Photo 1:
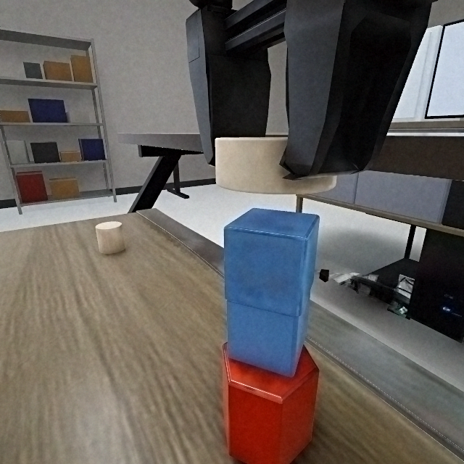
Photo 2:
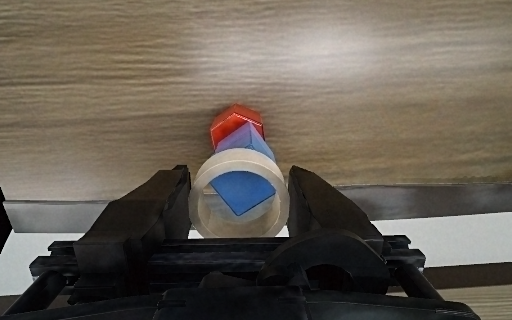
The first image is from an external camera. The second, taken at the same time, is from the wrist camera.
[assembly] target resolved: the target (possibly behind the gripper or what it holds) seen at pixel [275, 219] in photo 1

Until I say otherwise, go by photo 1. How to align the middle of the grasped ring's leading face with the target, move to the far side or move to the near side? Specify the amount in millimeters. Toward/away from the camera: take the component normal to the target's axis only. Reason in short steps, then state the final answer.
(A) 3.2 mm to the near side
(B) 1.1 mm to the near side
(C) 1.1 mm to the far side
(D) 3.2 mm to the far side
Photo 1: leading end at x=274, y=183, target at x=275, y=219
Photo 2: leading end at x=239, y=190, target at x=244, y=182
Let g be the gap along the axis, d the offset away from photo 1's camera, and s the offset to the right in photo 1
s ≈ -0.9 mm
In photo 1 it looks 12.6 mm out along the axis: 0.96 g + 0.29 d = 12.6
In photo 2 it looks -1.9 mm across the axis (right is positive): 0.78 d - 0.62 s = -1.9
Solving: g = 14.1 mm, d = -3.2 mm
So: D
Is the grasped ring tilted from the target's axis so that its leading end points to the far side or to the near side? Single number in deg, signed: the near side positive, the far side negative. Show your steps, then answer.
If it were straight, the grasped ring would be seen about 80° from end-on
It's seen about 81° from end-on
Its tail end leans 81 - 80 = 1° to the far side, so its leading end points to the near side
So: 1
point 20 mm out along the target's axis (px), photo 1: x=277, y=165
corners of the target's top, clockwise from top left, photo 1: x=222, y=226, x=251, y=206, x=321, y=214, x=307, y=238
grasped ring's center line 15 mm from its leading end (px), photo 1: x=276, y=138
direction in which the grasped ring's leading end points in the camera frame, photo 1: [0.00, 0.95, 0.32]
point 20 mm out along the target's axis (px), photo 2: x=243, y=202
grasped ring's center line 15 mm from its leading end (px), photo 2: x=239, y=208
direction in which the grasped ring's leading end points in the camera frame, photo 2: [-0.05, -0.35, 0.93]
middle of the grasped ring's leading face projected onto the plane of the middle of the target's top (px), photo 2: x=240, y=178
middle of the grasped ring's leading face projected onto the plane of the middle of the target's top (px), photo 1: x=272, y=222
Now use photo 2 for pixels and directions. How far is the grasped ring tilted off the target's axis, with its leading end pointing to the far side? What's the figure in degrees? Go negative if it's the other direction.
-1
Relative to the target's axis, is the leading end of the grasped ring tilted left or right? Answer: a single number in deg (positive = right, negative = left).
-1
